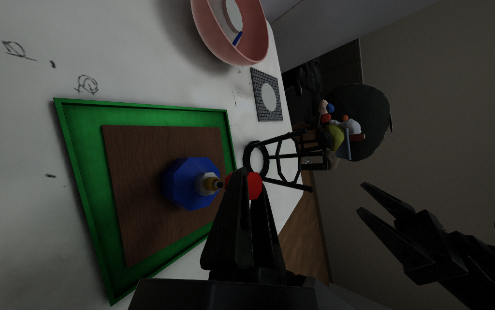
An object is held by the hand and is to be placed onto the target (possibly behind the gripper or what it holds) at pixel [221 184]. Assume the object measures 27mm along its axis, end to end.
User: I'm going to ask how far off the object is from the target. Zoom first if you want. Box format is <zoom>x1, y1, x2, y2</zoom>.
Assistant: <zoom>180, 140, 280, 240</zoom>
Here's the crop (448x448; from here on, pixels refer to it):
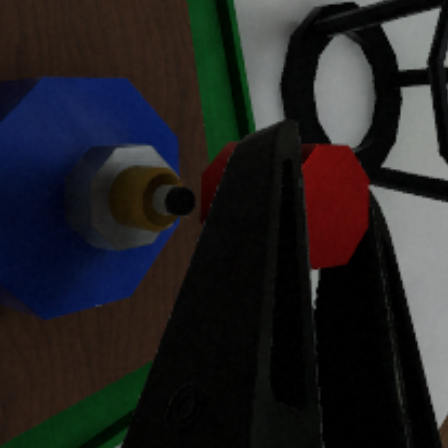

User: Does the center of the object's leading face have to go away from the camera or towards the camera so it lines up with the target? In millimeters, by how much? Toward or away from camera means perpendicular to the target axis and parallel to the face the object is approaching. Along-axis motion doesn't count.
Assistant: Towards, 2.0 mm

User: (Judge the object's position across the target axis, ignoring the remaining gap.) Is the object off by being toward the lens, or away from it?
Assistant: Away from the lens, 2.0 mm.

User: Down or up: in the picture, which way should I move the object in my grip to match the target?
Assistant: down

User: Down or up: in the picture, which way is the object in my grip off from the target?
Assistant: up

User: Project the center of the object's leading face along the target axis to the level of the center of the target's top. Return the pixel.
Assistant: (194, 191)

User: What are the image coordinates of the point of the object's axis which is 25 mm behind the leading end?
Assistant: (325, 204)

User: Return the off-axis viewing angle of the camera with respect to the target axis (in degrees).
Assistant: 40°

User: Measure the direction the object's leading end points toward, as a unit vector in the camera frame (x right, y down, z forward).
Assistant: [-0.73, 0.06, 0.68]

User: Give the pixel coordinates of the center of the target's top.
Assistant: (187, 202)

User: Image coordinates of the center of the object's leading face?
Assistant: (241, 196)

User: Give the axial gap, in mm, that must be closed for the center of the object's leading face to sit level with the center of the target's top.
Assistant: 16.3 mm
